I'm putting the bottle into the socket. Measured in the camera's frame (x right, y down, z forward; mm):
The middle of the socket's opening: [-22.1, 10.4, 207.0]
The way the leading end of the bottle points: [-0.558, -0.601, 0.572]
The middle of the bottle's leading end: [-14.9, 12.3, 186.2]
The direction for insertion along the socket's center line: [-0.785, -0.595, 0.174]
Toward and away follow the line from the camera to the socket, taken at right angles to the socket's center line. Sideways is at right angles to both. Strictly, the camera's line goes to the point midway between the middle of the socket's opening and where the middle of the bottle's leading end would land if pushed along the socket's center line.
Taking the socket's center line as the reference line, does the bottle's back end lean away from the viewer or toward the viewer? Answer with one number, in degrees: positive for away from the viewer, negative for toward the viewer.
-24
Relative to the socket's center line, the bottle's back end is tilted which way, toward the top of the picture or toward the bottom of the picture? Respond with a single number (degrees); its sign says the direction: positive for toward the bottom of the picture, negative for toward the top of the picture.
11
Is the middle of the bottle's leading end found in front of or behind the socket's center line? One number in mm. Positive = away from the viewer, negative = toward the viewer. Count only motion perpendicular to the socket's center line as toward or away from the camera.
-20
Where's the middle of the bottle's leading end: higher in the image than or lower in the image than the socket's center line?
higher
